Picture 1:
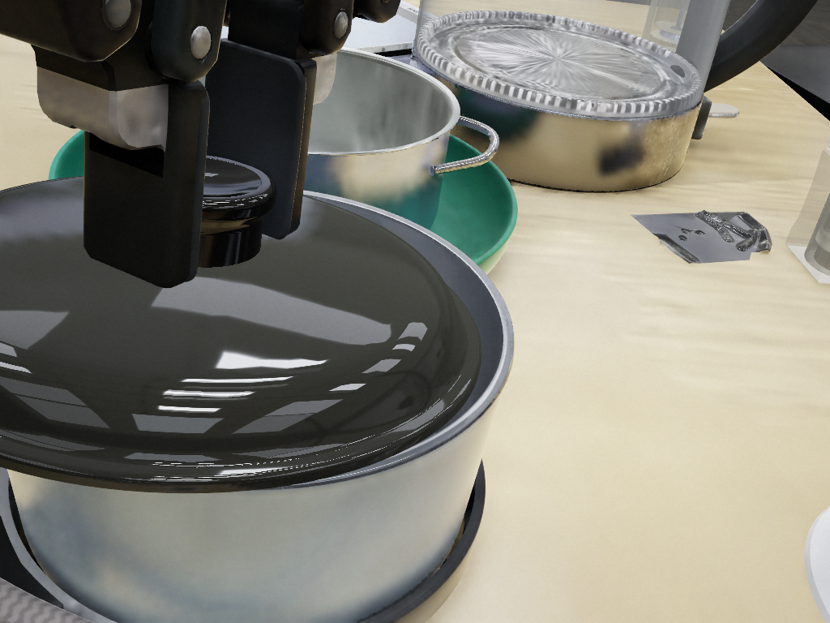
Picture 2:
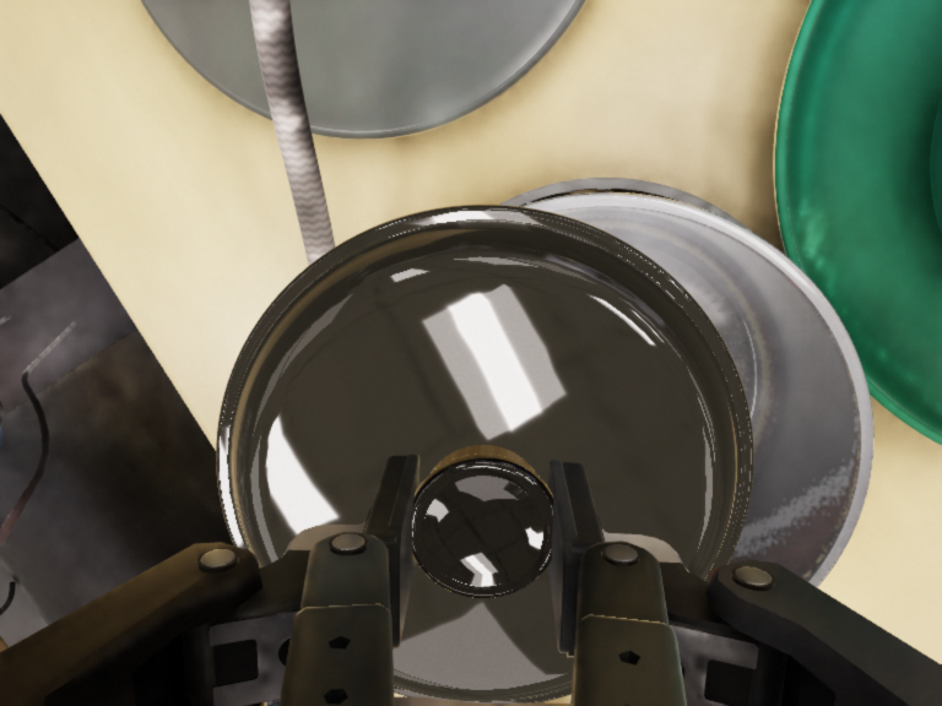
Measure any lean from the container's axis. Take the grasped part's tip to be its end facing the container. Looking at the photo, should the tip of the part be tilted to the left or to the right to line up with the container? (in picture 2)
To the right.
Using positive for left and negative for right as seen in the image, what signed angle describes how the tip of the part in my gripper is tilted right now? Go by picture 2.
7.5°
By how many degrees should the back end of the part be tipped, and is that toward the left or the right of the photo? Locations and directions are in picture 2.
7.5°, toward the left.
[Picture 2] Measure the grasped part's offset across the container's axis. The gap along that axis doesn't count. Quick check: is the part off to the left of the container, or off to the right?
It's off to the left.
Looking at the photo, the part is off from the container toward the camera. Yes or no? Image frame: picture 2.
No
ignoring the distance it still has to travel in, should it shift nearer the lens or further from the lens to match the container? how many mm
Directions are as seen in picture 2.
nearer the lens, 4.1 mm
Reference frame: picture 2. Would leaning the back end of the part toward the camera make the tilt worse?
Yes
